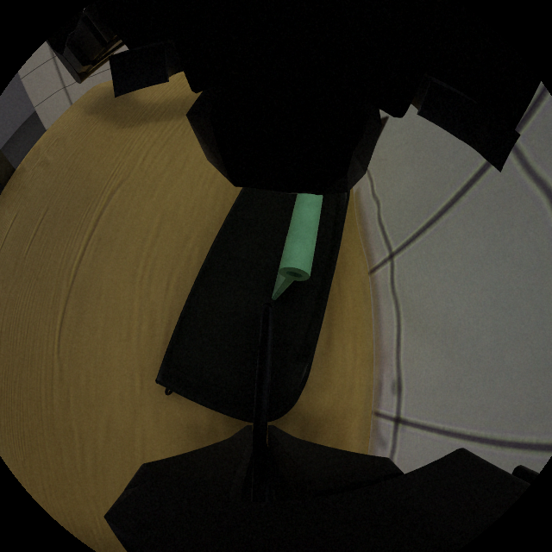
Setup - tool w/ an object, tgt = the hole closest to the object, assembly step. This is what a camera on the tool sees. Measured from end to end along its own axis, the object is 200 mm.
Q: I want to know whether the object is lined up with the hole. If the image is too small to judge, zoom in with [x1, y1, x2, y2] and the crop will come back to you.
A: [190, 250, 330, 390]
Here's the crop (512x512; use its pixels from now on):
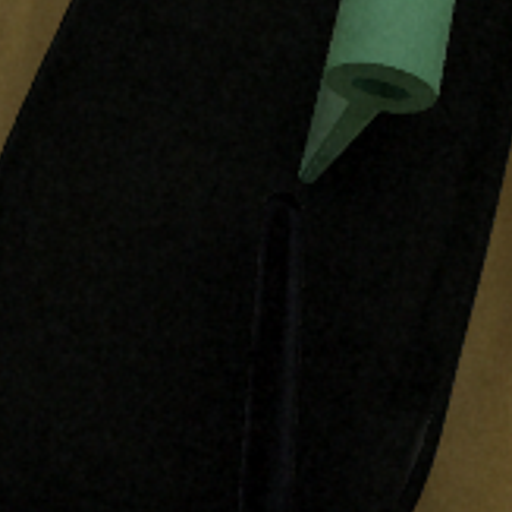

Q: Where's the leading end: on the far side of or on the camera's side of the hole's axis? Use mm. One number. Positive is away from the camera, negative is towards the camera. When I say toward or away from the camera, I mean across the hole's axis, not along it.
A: 5.9

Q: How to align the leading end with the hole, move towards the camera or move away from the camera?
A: Towards

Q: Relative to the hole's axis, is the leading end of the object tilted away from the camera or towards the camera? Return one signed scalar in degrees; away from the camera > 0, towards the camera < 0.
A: -16.6

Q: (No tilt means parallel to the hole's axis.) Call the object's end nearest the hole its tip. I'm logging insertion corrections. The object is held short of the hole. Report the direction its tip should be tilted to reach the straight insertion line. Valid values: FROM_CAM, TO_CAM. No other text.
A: FROM_CAM

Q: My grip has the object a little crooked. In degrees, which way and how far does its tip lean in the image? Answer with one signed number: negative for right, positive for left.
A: 8.9°

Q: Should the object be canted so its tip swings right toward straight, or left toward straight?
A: Right
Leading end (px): [284, 191]
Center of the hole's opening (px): [380, 88]
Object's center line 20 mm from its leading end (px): [272, 359]
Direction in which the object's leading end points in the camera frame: [0.07, -0.99, 0.10]
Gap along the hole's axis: 12.9 mm
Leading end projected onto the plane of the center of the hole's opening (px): [308, 92]
